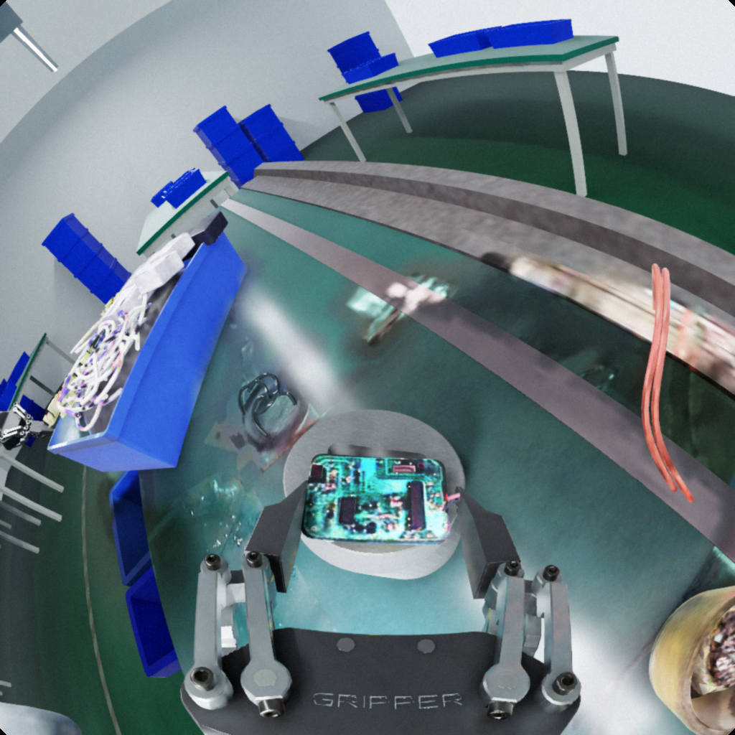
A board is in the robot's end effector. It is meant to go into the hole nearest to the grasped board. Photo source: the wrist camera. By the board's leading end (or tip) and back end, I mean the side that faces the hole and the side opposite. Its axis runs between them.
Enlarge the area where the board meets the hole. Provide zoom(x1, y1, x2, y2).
zoom(220, 390, 490, 660)
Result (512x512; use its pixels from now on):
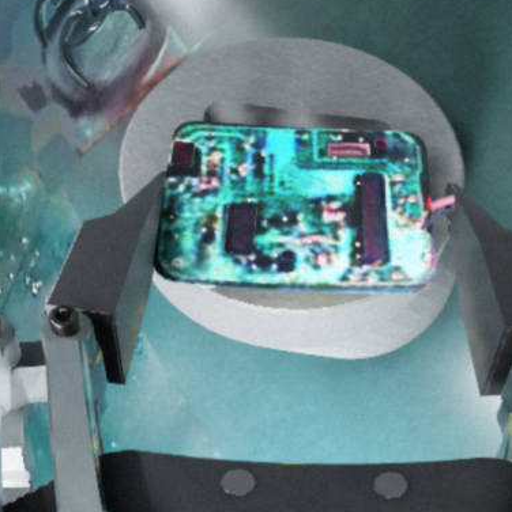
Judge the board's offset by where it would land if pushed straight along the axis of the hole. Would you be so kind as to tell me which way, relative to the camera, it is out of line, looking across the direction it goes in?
Toward the camera
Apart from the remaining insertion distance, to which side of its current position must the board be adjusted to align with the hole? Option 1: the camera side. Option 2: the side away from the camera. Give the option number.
2
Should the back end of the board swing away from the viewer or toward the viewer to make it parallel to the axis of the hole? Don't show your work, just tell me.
away
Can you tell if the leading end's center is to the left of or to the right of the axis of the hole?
right
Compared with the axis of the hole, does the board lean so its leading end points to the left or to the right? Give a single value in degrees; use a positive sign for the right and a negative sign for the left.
0.1
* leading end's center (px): (298, 243)
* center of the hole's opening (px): (293, 153)
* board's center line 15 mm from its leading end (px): (300, 220)
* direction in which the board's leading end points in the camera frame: [-0.02, 0.73, 0.68]
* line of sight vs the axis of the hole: 37.1°
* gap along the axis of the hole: 0.0072 m
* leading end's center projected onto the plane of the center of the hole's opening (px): (296, 256)
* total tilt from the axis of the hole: 6.9°
